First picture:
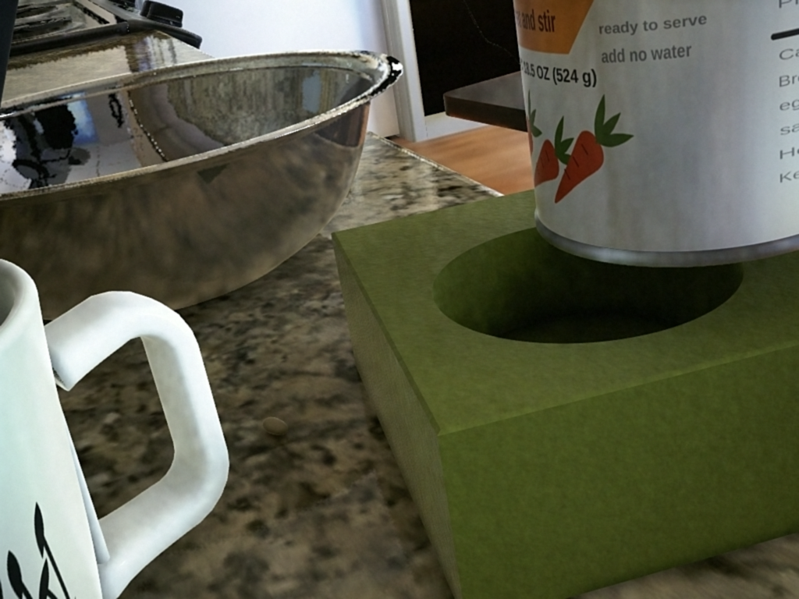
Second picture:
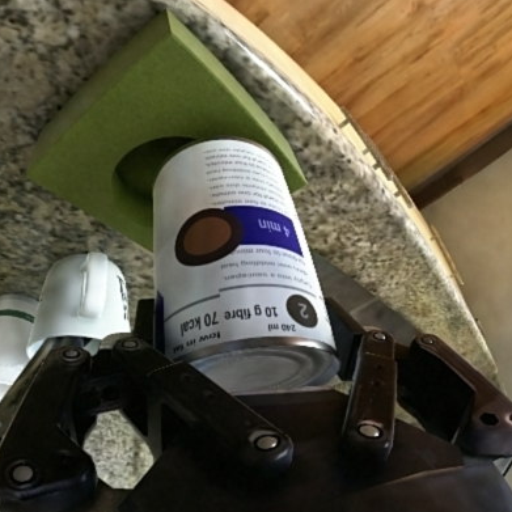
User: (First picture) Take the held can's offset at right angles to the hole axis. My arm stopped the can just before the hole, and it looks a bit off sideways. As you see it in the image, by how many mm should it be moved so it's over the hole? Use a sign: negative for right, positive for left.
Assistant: +26.7 mm
